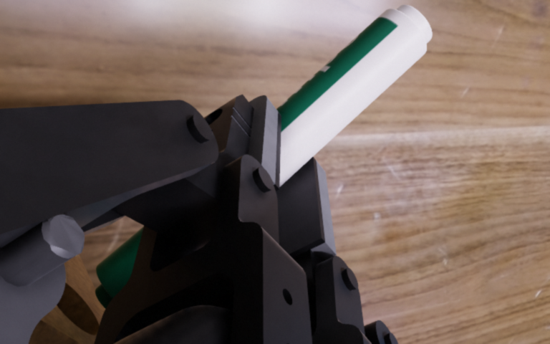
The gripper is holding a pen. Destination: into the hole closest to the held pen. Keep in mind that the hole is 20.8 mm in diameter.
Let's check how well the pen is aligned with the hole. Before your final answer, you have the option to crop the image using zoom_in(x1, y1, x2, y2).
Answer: zoom_in(10, 174, 180, 344)
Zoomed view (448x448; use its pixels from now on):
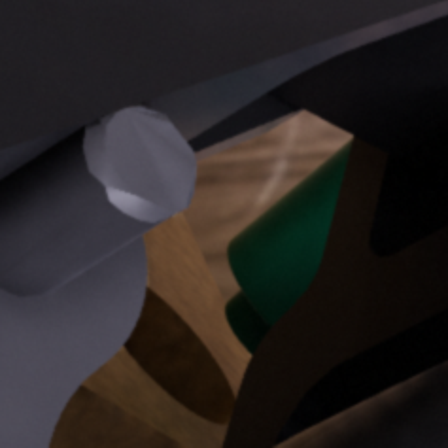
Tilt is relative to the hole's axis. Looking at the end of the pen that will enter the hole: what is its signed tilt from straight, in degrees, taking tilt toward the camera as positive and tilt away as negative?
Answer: -5°
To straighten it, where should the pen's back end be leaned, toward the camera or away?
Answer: It should be leaned away from the camera.
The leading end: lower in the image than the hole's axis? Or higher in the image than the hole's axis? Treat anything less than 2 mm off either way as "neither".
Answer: lower
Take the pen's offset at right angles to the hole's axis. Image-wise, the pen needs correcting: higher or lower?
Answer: Higher
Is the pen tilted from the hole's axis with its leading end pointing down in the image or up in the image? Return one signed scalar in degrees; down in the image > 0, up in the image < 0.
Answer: +2
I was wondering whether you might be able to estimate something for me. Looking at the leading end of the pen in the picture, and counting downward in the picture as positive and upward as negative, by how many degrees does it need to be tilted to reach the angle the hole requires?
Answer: -2°
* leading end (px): [258, 339]
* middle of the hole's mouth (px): [165, 343]
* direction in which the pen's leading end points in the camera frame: [-0.74, 0.67, -0.07]
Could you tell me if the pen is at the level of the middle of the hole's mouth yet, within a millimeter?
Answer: no
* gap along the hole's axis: 6.7 mm
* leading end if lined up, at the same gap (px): [219, 297]
